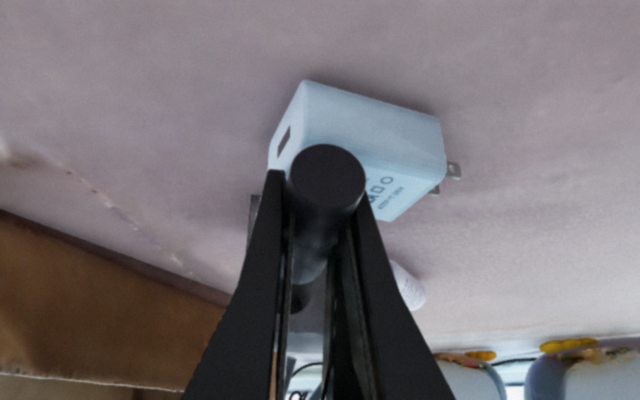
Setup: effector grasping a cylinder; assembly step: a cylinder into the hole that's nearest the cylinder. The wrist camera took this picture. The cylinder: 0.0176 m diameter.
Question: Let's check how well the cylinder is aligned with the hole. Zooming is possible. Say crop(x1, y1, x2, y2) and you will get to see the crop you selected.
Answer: crop(170, 100, 420, 350)
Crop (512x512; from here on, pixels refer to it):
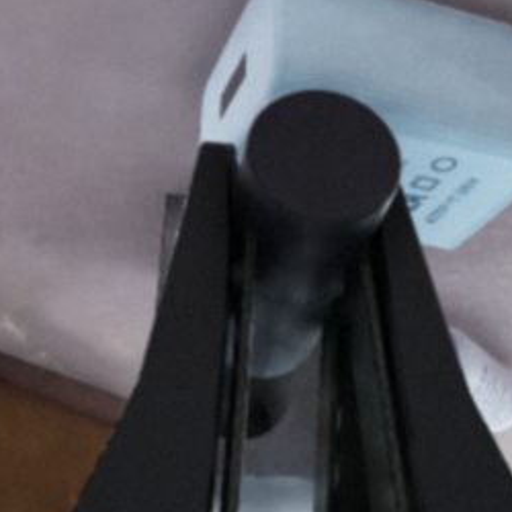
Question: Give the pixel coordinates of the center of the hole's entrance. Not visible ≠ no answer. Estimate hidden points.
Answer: (238, 383)
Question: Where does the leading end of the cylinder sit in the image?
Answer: (260, 325)
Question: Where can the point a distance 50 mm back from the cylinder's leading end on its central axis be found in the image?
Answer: (324, 155)
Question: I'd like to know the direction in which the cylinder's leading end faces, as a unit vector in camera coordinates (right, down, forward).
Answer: [-0.19, 0.49, 0.85]
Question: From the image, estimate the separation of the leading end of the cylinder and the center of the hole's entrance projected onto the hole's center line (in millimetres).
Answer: 35 mm
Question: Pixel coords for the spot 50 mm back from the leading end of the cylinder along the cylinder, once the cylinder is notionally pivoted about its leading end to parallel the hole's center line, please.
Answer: (319, 157)
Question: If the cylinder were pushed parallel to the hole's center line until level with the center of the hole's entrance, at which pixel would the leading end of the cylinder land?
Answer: (236, 392)
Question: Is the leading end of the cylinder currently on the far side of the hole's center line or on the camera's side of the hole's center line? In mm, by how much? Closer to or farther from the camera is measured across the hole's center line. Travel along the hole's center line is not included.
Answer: camera's side, 2 mm
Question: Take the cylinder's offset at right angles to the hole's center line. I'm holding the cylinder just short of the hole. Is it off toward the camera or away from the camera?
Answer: It's off toward the camera.
